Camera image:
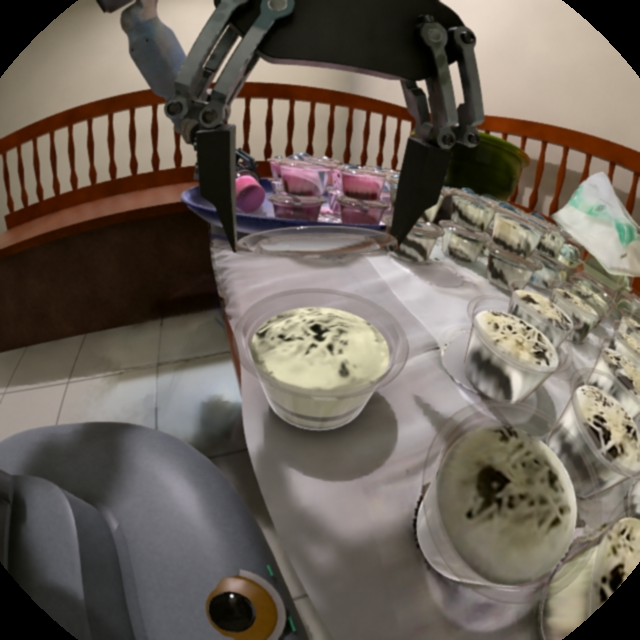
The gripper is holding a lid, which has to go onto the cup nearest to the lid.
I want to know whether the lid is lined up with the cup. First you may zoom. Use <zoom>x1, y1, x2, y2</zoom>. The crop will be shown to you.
<zoom>180, 170, 500, 490</zoom>
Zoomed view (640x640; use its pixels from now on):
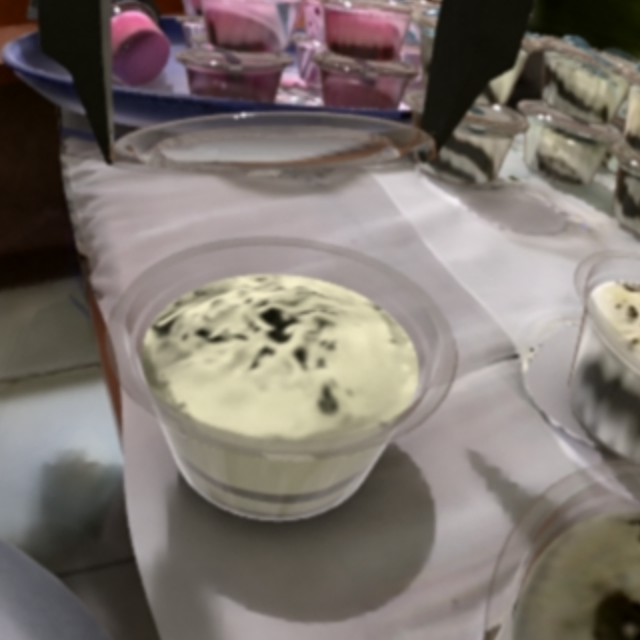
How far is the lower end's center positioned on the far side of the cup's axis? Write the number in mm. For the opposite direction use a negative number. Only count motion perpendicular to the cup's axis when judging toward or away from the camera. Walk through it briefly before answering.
Lower end at (272, 160), cup at (284, 318)
Gap along the axis ≈ 25.5 mm
Pushed straight on, it lands at (267, 249)
Its miss has a component of 67.8 px away from the camera
Scale that way ≈ 2.16 px/mm
Offset = 67.8 / 2.16 = 31.4 mm
=> 31.4
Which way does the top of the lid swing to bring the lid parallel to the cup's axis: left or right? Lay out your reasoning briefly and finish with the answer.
Lower end at (272, 160)
10 mm back along its center line: (272, 121)
If it were straight, that would be at (275, 122)
The difference has a component of 3.9 px left
At about 4.04 px/mm, that's 3.9 / 4.04 = 1.0 mm
Its top leans asin(1.0 / 10) = 6° that way, so its lower end points right
=> right
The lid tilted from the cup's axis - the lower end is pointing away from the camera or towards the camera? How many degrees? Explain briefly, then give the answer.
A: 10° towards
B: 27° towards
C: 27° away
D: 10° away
If it were straight, the lid would be seen about 70° from end-on
It's seen about 97° from end-on
Its top leans 97 - 70 = 27° away from the camera, so its lower end points towards the camera
=> B
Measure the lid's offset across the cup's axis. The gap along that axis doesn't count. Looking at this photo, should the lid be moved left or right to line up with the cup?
It should be moved right.
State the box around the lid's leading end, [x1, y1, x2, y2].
[109, 133, 436, 176]
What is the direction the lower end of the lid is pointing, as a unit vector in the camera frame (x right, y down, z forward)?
[0.02, 0.99, 0.13]
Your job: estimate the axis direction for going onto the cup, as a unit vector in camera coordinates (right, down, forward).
[-0.07, 0.82, 0.56]
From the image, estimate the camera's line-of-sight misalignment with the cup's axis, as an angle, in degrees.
54°
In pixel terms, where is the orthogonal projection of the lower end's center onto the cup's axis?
(293, 215)
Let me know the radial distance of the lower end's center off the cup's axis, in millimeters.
31.9 mm
